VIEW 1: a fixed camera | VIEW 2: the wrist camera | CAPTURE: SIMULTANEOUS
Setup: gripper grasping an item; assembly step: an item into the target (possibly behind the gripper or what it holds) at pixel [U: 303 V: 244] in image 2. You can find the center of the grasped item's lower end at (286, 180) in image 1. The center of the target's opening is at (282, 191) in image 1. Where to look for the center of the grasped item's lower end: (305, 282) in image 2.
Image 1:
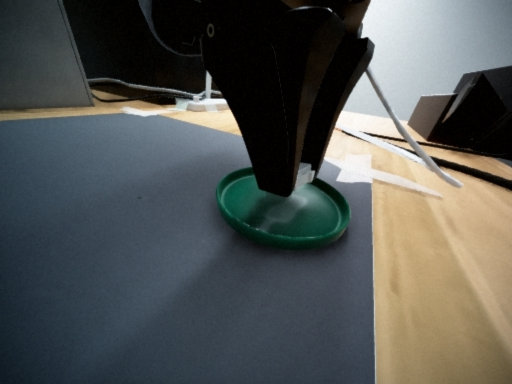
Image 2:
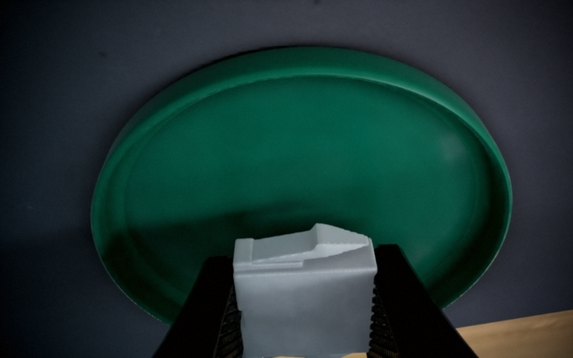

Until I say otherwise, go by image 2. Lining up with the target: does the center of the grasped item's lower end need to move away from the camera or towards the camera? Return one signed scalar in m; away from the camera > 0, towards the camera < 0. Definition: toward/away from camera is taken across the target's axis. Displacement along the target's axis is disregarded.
-0.0012
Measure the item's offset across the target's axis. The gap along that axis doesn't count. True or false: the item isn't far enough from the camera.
False
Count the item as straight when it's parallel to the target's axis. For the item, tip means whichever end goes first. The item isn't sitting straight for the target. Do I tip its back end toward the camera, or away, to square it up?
Away
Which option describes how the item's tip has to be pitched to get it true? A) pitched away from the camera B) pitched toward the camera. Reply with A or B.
B
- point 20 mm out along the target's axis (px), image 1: (288, 164)
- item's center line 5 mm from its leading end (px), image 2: (306, 300)
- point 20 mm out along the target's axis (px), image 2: (309, 326)
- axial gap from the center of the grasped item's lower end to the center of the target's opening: 0.0090 m
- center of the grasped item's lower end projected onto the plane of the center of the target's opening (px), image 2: (303, 248)
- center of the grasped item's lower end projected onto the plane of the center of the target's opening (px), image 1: (283, 192)
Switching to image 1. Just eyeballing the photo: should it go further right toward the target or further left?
It should go further left.
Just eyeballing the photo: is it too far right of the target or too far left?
It's too far right.
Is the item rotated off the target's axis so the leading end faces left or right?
right
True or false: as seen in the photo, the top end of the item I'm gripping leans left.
True
